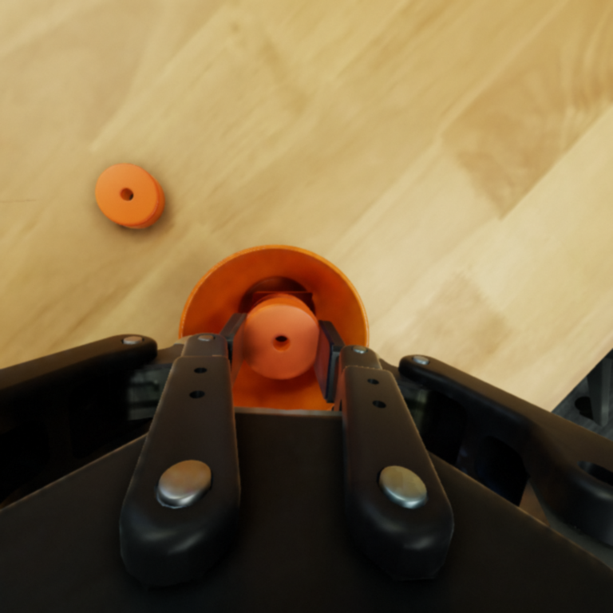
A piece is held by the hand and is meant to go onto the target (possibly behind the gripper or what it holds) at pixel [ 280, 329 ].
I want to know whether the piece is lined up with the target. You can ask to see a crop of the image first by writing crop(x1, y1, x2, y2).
crop(210, 270, 360, 420)
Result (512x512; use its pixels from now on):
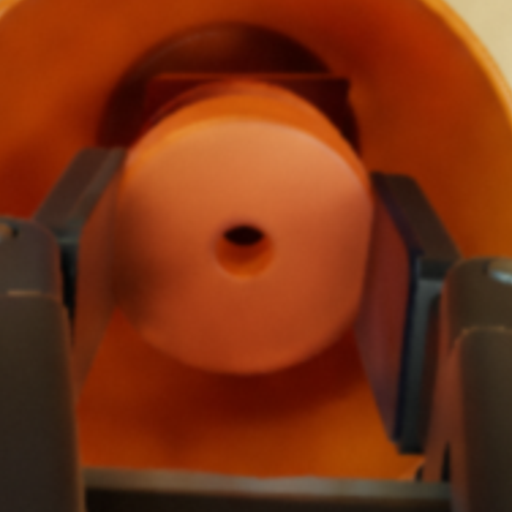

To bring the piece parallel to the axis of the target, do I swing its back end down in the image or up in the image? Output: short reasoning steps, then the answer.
Leading end at (244, 221)
10 mm back along its center line: (244, 251)
If it were straight, that would be at (245, 237)
The difference has a component of 14.8 px down in the image
At about 7.58 px/mm, that's 14.8 / 7.58 = 2.0 mm
Its back end leans asin(2.0 / 10) = 12° that way, so its leading end points up in the image
Final answer: Up

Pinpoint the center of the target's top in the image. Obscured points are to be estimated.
(240, 202)

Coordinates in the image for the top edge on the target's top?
(239, 81)

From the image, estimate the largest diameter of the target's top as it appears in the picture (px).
244 px

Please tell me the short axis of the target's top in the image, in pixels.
235 px

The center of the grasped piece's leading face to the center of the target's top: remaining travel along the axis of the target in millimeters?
Unclear from nearly end-on: roughly 7 to 23 mm. A look from the side would settle it.

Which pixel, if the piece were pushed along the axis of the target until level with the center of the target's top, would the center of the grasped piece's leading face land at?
(242, 203)
